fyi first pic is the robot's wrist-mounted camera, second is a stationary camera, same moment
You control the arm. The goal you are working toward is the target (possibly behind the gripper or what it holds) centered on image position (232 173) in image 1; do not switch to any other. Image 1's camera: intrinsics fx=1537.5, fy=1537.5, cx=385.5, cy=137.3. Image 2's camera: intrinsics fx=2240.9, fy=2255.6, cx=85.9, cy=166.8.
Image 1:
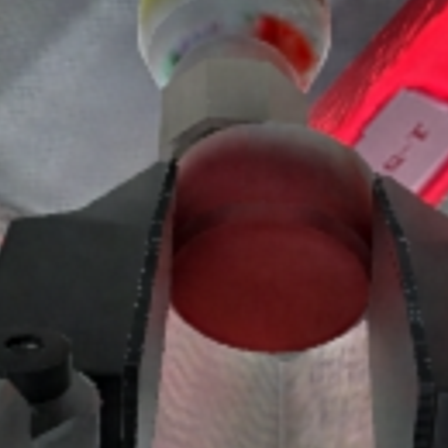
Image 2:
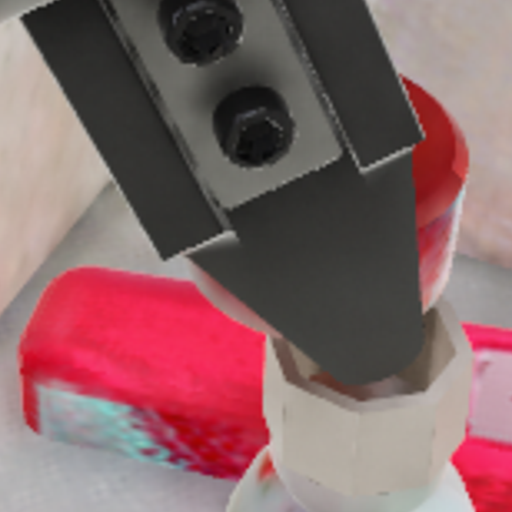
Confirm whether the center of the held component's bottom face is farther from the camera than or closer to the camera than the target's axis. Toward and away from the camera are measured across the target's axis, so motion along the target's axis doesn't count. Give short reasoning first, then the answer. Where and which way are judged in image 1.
Image 1: leading end at (275, 196), target at (232, 173)
Image 2: leading end at (315, 250), target at (368, 341)
Let g be the gap along the axis, d the offset away from image 1's camera, and s the offset to the right in image 1
s ≈ 4.7 mm
In image 1 it looks 2.5 mm out along the axis: 0.7 g + 0.71 d - 0.01 s = 2.5
In image 2 it looks -5.1 mm across the axis (right is positive): 0.91 d - 0.41 s = -5.1
Solving: g = 7.2 mm, d = -3.5 mm
Answer: closer
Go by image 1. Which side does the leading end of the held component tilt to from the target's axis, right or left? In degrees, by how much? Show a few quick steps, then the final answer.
Leading end at (275, 196)
10 mm back along its center line: (269, 266)
If it were straight, that would be at (277, 266)
The difference has a component of 7.5 px left
At about 9.82 px/mm, that's 7.5 / 9.82 = 0.8 mm
Its rear end leans asin(0.8 / 10) = 5° that way, so its leading end points right
Answer: 5 degrees right
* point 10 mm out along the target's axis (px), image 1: (232, 238)
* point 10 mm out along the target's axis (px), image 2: (376, 252)
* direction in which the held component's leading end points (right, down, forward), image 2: [0.00, 0.74, 0.68]
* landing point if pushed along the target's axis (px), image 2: (311, 314)
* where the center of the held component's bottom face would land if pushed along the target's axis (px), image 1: (274, 150)
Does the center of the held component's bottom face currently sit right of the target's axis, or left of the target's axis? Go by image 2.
left
